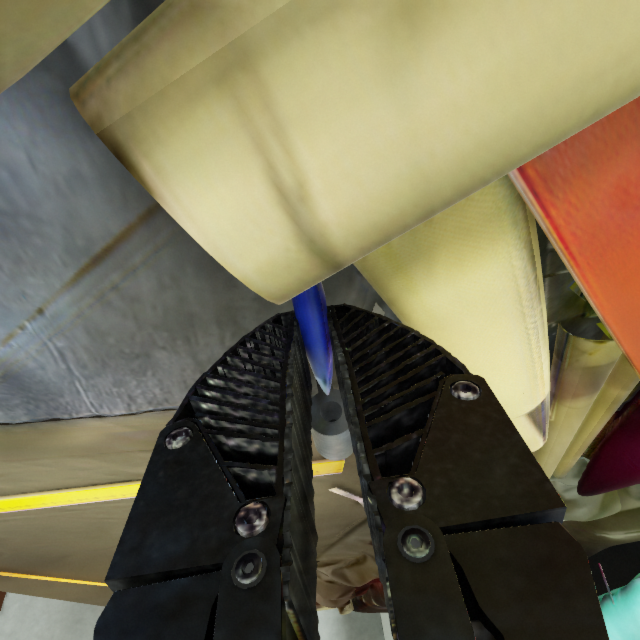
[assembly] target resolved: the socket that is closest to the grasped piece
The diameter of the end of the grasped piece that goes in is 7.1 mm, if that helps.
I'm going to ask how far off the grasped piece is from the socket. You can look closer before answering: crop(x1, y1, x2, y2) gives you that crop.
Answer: crop(290, 340, 390, 440)
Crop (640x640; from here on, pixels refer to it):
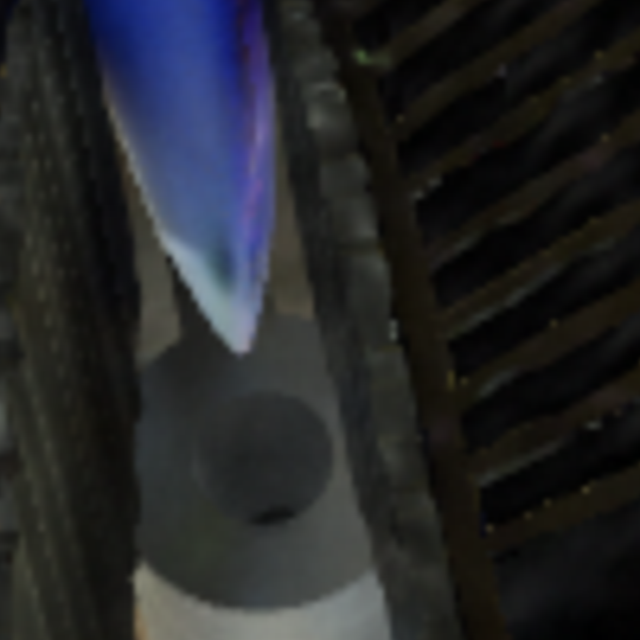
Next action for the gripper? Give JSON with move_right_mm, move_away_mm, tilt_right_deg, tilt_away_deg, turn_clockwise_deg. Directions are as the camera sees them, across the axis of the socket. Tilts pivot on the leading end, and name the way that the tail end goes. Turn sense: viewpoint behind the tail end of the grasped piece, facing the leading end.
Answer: {"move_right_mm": 0.1, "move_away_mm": -5.8, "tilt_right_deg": 0, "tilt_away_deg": 1, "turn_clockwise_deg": 0}
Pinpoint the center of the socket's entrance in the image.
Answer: (263, 456)
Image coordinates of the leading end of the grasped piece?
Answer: (240, 344)
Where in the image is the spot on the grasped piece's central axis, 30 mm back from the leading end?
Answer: (192, 93)
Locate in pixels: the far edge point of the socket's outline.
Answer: (251, 392)
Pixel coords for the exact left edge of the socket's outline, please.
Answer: (193, 469)
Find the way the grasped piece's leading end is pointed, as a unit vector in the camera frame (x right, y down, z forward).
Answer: [0.10, 0.60, 0.79]
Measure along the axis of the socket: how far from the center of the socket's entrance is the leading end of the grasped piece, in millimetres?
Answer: 4.2 mm
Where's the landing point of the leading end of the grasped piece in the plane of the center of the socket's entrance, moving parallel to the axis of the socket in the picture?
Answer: (245, 374)
